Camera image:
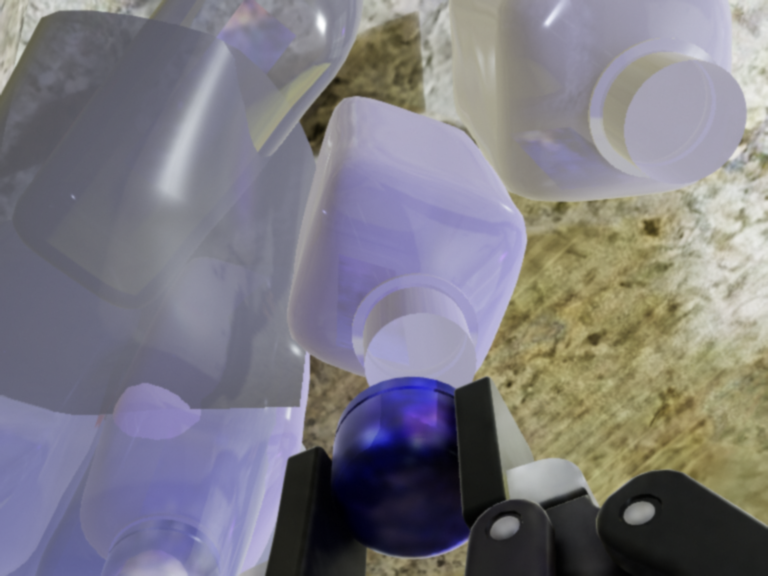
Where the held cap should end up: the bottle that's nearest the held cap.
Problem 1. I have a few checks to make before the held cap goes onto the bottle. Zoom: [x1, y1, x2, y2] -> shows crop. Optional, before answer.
[260, 210, 590, 540]
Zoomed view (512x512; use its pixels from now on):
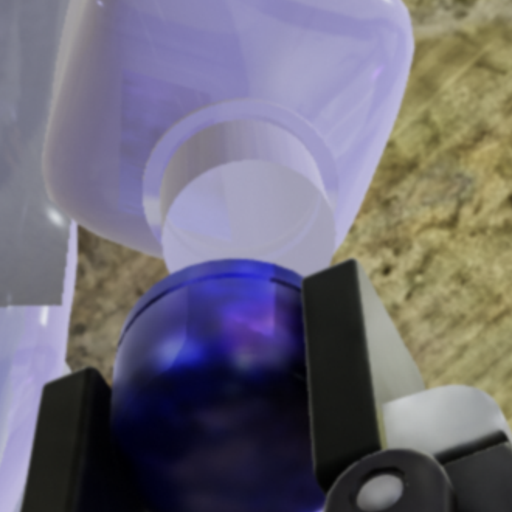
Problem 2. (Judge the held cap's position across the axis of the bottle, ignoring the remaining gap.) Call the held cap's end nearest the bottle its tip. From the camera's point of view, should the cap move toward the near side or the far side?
Toward the near side.
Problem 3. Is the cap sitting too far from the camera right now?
Yes
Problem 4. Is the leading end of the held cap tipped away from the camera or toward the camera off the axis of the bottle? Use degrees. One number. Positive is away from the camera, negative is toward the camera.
-4
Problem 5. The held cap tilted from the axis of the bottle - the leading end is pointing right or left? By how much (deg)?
4° right
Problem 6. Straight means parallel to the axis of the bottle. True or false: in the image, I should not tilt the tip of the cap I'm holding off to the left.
False
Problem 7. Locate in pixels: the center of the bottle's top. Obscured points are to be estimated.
(249, 240)
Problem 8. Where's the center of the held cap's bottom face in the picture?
(235, 358)
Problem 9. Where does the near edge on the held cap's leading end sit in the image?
(219, 258)
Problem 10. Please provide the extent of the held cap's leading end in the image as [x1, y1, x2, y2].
[117, 257, 353, 451]
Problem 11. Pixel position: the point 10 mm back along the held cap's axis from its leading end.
(235, 407)
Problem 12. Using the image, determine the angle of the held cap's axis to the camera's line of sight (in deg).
37
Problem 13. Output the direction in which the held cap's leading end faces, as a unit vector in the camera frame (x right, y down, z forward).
[0.02, -0.45, 0.89]
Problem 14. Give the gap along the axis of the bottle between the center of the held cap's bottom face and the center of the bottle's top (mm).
28
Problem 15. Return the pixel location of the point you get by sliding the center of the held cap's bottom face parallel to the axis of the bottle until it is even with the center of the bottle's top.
(222, 257)
